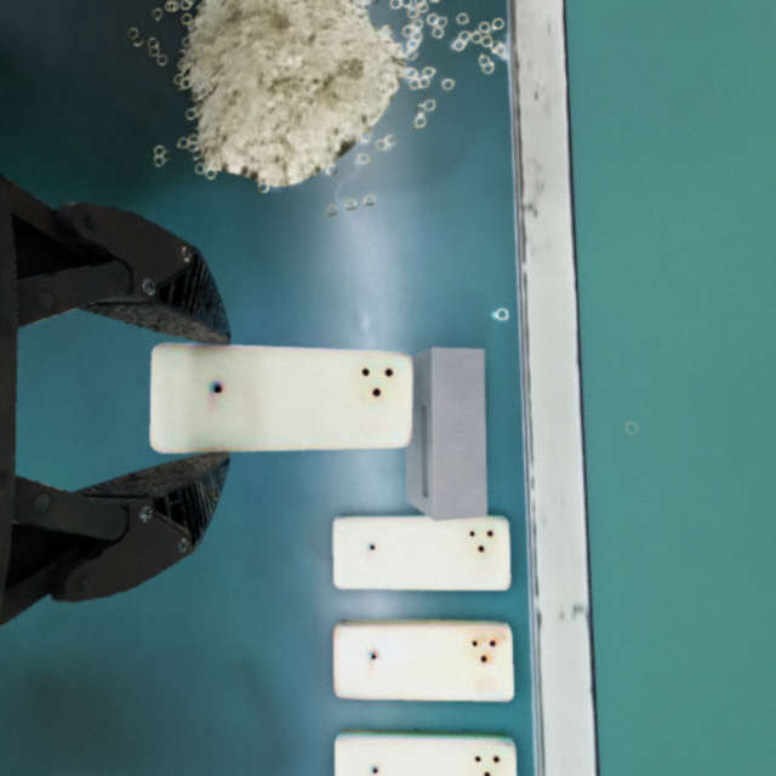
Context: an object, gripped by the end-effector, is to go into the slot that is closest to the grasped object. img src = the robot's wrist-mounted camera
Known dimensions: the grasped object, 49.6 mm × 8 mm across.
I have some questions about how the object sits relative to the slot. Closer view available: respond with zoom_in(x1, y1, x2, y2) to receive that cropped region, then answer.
zoom_in(10, 180, 490, 660)
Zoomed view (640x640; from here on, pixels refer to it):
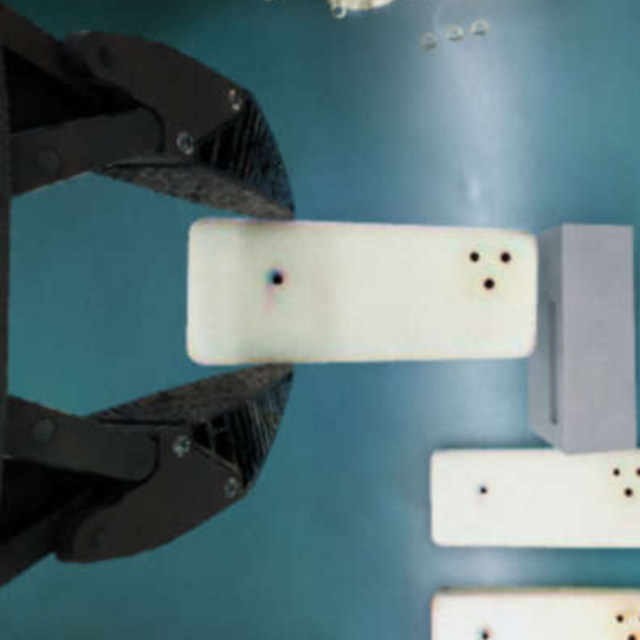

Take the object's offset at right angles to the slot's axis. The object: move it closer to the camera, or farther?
Farther

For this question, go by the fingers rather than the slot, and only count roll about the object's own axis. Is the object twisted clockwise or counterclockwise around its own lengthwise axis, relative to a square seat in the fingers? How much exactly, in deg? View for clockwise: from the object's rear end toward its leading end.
1° clockwise

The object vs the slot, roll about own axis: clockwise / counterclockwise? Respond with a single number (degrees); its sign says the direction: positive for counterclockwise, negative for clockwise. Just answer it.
-2

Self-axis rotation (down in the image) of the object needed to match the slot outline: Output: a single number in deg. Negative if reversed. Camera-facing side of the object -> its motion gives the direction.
-2

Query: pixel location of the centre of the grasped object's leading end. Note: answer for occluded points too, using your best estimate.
(534, 293)

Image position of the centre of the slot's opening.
(552, 361)

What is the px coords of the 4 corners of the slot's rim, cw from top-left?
(548, 300), (555, 300), (557, 425), (549, 421)

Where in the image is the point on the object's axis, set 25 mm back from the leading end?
(472, 293)

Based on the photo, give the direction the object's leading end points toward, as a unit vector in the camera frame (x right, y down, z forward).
[0.97, 0.02, 0.26]

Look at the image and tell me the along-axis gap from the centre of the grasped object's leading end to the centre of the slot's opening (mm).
11

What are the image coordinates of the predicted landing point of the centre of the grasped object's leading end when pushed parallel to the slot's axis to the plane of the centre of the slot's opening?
(560, 293)
